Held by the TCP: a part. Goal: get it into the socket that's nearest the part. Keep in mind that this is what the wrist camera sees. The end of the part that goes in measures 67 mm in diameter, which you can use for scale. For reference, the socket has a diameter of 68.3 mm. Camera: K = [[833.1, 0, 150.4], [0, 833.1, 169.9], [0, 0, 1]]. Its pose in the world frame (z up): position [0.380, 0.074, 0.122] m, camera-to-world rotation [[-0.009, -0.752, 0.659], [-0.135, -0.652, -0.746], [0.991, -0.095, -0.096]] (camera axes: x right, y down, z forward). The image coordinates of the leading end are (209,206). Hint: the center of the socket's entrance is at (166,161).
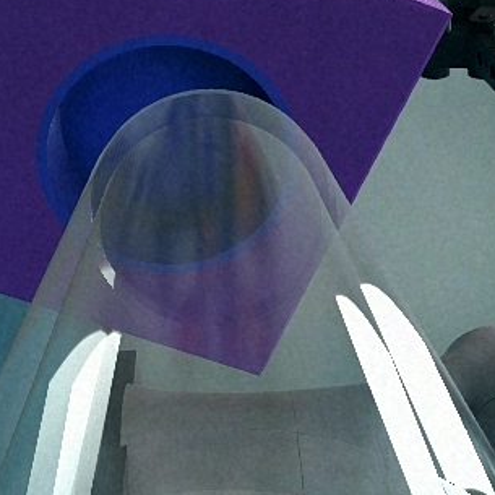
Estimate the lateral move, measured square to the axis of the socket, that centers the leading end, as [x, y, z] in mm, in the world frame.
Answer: [4.2, 10.0, -10.9]
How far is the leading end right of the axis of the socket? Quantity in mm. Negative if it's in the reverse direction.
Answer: 12.1
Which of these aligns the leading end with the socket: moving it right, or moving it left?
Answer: Left
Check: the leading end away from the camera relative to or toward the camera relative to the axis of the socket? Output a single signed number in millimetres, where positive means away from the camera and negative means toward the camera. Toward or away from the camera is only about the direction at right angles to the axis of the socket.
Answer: 9.5
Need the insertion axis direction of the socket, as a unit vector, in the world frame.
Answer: [0.92, -0.39, 0.00]
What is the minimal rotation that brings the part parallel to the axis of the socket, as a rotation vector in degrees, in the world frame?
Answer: [0, -1, 11]
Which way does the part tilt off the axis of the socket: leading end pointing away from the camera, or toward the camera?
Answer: Away
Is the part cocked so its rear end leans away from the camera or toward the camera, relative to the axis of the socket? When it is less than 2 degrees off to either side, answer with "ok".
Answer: Toward
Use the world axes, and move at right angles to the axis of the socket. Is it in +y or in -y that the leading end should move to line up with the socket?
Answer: +y
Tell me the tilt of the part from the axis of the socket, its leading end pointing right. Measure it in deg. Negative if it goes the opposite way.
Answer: 1
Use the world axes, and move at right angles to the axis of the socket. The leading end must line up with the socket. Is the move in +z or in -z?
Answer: -z
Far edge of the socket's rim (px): (166,264)
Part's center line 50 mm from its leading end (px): (212,275)
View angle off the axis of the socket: 25 degrees
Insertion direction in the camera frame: [0.04, -0.44, 0.90]
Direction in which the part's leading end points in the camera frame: [0.05, -0.26, 0.96]
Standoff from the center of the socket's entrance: 8.6 mm
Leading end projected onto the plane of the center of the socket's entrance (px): (208,191)
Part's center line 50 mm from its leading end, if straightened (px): (213,312)
